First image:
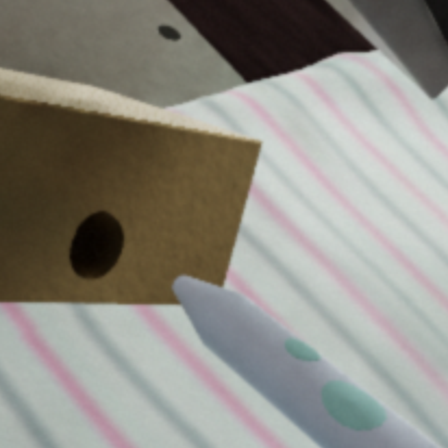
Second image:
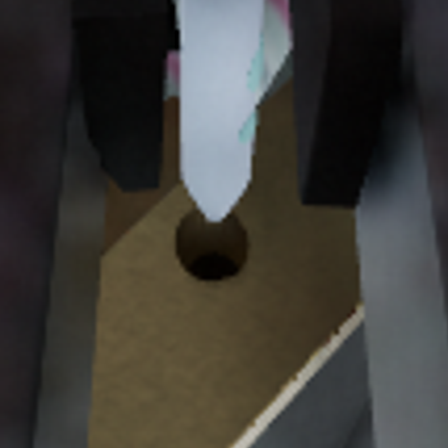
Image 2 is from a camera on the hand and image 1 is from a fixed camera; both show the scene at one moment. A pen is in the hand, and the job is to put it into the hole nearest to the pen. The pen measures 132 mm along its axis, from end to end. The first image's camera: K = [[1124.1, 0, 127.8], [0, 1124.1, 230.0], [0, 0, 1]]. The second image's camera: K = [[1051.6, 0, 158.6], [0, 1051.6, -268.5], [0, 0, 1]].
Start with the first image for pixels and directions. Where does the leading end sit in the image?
(181,284)

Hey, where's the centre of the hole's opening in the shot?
(97,245)

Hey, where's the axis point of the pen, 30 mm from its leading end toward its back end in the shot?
(306,388)

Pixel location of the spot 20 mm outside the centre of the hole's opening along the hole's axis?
(182,286)

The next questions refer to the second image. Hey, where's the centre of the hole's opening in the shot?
(212,243)

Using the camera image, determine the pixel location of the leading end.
(214,210)

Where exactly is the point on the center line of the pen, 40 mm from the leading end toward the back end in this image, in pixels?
(220,53)

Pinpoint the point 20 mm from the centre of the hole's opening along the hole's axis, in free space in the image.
(209,212)

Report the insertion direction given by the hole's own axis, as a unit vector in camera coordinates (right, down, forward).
[0.05, 0.60, 0.80]

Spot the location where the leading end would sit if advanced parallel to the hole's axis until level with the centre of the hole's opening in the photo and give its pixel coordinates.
(216,242)

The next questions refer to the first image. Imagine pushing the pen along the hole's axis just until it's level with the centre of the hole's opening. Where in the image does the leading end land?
(95,243)

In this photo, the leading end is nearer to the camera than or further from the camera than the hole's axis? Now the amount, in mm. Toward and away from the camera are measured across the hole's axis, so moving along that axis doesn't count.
nearer, 1 mm

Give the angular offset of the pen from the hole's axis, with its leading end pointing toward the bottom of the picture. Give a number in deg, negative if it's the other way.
-10

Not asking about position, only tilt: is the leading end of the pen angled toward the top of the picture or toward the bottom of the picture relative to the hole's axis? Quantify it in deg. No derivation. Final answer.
up, 10°

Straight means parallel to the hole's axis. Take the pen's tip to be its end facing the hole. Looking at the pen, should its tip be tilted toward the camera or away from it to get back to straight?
toward

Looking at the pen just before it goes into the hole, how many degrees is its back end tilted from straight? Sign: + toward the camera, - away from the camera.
+7°
